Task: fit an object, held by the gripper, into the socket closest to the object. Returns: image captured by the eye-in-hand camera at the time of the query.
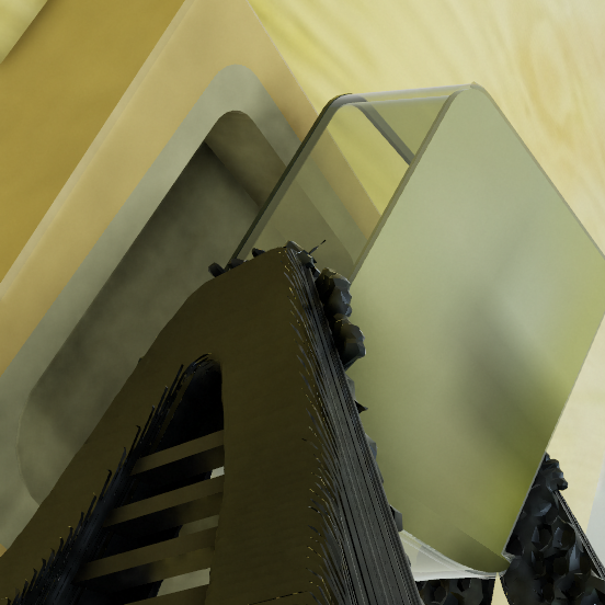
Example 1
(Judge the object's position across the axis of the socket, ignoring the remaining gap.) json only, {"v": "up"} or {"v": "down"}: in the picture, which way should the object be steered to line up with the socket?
{"v": "down"}

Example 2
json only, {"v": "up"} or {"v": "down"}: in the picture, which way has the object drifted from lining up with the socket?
{"v": "up"}

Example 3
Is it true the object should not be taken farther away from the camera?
Yes

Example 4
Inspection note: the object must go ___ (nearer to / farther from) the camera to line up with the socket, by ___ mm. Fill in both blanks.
Nearer to, 4.7 mm

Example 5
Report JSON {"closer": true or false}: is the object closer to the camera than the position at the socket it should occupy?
{"closer": false}

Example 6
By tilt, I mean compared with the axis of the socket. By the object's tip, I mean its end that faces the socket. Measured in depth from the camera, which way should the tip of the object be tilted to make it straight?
Toward the camera

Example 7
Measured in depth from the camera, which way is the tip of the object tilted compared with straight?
Away from the camera
